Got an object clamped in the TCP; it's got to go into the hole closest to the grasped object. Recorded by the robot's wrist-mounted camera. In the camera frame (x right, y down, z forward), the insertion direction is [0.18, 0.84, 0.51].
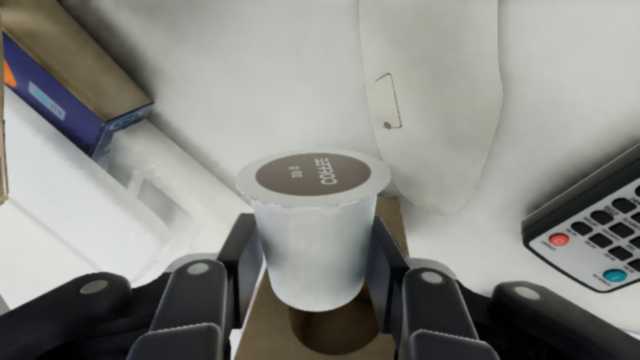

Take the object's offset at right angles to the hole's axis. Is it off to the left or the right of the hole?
left
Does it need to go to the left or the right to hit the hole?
right
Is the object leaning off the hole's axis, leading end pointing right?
no
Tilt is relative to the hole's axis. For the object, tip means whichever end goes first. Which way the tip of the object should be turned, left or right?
It should be turned to the right.
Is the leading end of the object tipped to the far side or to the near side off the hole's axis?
near side
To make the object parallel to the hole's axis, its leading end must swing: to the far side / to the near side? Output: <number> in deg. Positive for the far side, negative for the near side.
6
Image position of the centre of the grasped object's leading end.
(317,275)
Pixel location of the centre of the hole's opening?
(336,303)
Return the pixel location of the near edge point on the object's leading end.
(326,312)
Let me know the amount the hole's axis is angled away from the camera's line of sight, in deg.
36
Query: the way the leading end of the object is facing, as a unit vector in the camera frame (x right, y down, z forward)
[0.03, 0.92, 0.39]
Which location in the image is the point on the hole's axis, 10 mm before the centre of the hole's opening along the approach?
(333,288)
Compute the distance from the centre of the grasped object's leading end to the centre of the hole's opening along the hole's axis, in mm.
19.3
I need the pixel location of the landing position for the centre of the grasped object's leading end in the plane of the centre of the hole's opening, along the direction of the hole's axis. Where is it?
(325,305)
